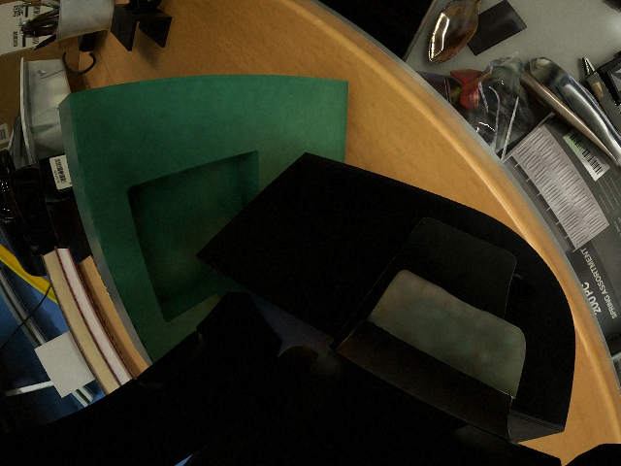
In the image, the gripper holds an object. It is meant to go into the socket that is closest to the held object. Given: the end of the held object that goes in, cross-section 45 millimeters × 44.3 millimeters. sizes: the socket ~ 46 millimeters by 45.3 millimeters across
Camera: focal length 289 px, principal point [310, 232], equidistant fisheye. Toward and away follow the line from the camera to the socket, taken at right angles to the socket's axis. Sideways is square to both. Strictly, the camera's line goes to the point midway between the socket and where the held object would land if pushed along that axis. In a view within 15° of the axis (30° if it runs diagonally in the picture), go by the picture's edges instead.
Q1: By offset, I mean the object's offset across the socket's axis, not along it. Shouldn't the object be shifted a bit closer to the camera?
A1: Yes
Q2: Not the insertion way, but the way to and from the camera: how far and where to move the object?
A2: 9 mm closer to the camera
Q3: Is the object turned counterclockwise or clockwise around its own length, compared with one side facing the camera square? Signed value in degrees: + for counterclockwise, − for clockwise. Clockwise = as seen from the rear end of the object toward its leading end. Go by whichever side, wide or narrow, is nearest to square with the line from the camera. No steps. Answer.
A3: -31.0
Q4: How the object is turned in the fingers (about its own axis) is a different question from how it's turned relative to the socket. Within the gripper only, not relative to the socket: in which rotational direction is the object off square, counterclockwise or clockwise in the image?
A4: Counterclockwise
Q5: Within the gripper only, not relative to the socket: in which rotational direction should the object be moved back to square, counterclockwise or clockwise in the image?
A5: Clockwise
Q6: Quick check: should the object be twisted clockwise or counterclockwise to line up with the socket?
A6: clockwise
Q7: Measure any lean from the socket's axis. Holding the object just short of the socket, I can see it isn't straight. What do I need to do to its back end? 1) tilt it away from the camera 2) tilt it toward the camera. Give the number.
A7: 2
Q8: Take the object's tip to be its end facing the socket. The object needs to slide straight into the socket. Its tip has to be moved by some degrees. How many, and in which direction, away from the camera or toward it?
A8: 10.2 degrees, away from the camera.
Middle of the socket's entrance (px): [209, 235]
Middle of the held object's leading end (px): [268, 249]
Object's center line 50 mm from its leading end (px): [429, 319]
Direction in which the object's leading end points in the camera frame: [-0.86, -0.35, 0.37]
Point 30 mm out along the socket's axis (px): [278, 271]
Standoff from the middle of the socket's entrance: 17 mm
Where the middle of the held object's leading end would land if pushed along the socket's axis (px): [233, 232]
